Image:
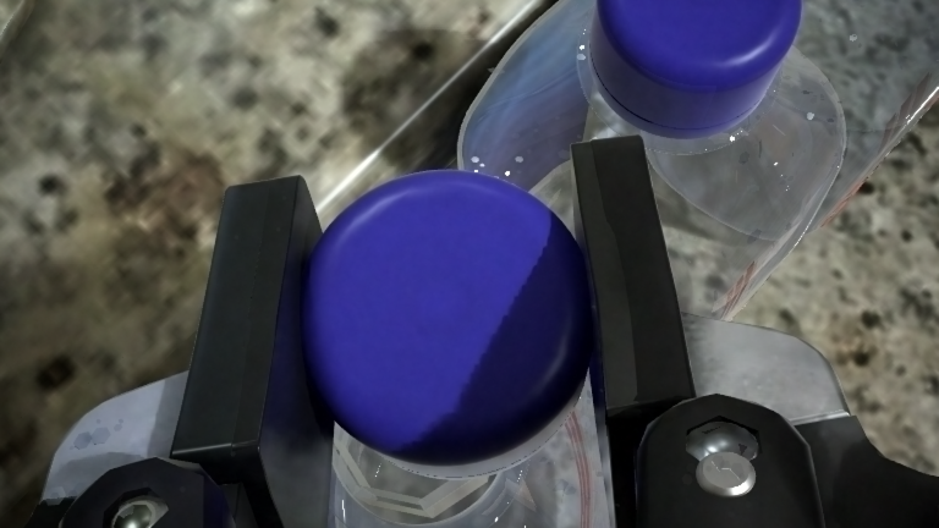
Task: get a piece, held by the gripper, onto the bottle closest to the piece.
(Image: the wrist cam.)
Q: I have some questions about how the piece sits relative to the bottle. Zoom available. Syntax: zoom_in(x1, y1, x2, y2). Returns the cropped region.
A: zoom_in(290, 98, 720, 528)
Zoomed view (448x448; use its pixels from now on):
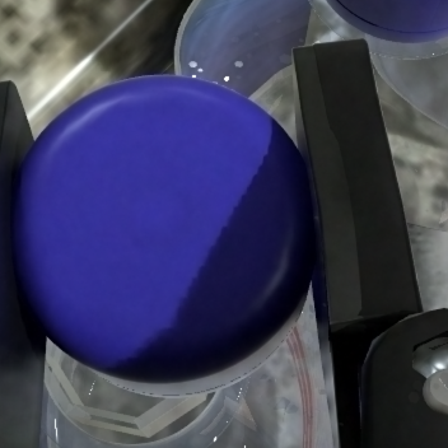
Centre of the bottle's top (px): (123,331)
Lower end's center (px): (174,259)
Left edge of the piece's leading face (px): (39,261)
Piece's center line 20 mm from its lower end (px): (158,216)
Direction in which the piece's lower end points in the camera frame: [0.06, 0.27, 0.96]
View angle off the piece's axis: 12°
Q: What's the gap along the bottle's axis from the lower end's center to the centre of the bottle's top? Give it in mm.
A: Can't tell exactly from nearly end-on: roughly 10 to 25 mm. A side view would help.
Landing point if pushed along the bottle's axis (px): (181,293)
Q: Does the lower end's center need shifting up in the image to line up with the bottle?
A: No
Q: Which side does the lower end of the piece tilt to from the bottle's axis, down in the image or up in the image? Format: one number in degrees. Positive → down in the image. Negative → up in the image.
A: -1
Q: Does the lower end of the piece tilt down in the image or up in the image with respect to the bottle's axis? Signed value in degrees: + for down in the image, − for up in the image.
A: -1
